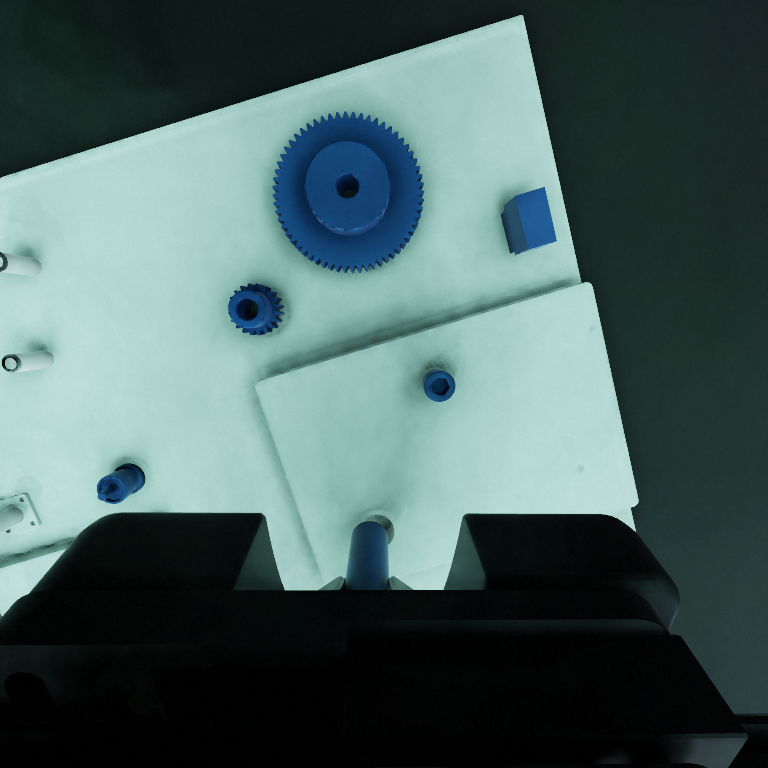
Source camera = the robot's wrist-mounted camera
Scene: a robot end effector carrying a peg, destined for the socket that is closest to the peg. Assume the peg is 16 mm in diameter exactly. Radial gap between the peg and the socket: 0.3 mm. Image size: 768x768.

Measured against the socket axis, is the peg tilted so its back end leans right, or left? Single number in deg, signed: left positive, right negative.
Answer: 1.4
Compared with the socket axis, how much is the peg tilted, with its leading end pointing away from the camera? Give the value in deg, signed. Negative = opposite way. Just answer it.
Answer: 0.3
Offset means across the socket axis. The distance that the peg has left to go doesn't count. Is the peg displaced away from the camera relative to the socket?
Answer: No
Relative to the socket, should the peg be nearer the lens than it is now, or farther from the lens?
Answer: Farther
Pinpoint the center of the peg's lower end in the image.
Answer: [369, 537]
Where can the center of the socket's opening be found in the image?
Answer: [375, 532]
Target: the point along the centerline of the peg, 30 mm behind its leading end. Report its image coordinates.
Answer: [367, 579]
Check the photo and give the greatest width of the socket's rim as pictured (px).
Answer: 37 px
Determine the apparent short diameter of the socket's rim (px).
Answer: 34 px
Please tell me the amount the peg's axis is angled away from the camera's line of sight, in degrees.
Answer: 28.3°
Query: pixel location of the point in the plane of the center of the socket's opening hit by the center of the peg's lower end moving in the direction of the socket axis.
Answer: [369, 527]
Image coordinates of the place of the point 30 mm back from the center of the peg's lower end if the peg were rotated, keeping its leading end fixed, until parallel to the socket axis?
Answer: [369, 579]
